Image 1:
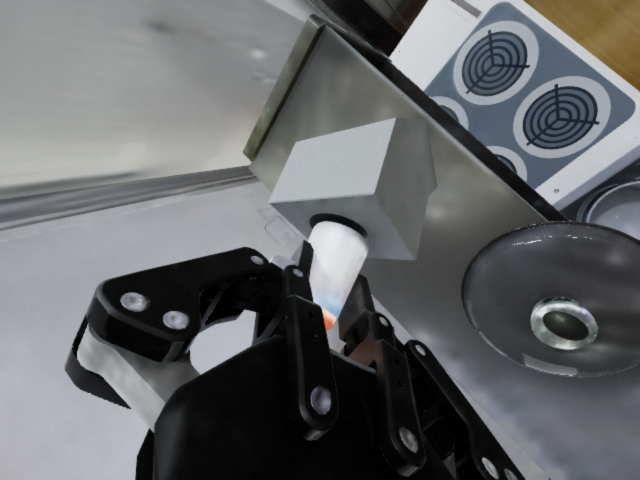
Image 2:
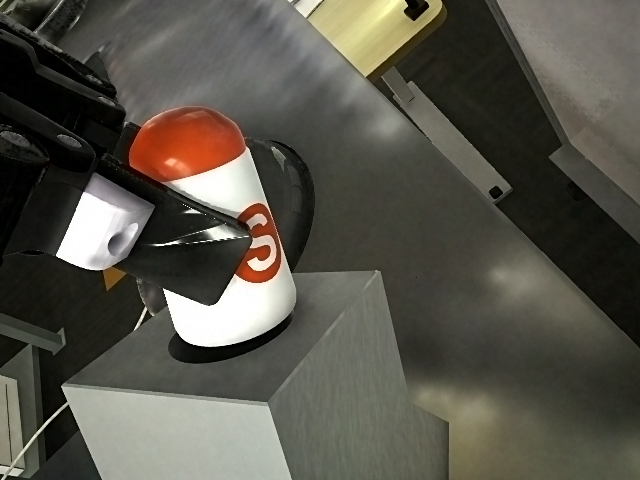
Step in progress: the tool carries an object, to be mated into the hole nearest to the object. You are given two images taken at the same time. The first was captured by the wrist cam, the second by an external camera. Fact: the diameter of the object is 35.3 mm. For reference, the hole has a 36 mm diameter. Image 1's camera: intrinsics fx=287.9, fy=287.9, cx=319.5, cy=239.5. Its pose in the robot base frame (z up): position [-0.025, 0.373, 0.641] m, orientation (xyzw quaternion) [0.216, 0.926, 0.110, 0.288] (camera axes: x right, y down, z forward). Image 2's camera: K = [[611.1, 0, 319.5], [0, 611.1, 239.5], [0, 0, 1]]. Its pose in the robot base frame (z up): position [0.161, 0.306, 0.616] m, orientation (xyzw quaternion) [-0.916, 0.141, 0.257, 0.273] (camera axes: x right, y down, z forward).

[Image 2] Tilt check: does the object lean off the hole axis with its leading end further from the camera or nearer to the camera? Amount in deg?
5° further

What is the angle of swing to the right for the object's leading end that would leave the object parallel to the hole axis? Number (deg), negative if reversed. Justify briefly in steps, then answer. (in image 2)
Leading end at [237, 311]
50 mm back along its center line: [184, 143]
If it were straight, that would be at [183, 140]
The difference has a component of 0.4 px to the right
At about 3.98 px/mm, that's 0.4 / 3.98 = 0.1 mm
Its tail end leans asin(0.1 / 50) = 0° that way
So: 0

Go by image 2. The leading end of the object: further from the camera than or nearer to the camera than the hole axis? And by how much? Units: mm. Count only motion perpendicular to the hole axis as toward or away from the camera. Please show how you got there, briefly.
Image 2: leading end at [237, 311], hole at [231, 327]
Image 1: leading end at [341, 238], hole at [338, 230]
Let g be the gap along the axis, d the offset away from image 2's camera, and s the offset to the right in image 2
s ≈ 3.0 mm
In image 2 it looks 3.8 mm out along the axis: 0.91 g + 0.4 d = 3.8
In image 1 it looks 3.2 mm across the axis (right is positive): 0.98 d - 0.19 s = 3.2
Solving: g = 2.5 mm, d = 3.8 mm
So: 3.8 mm further

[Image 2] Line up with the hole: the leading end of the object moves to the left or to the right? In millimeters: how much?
3.0 mm left
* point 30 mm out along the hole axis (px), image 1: [322, 277]
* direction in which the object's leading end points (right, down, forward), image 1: [0.39, -0.83, 0.40]
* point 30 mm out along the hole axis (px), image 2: [199, 228]
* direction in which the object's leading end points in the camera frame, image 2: [0.21, 0.89, 0.40]
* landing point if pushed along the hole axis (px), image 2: [239, 319]
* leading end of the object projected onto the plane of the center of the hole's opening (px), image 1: [342, 234]
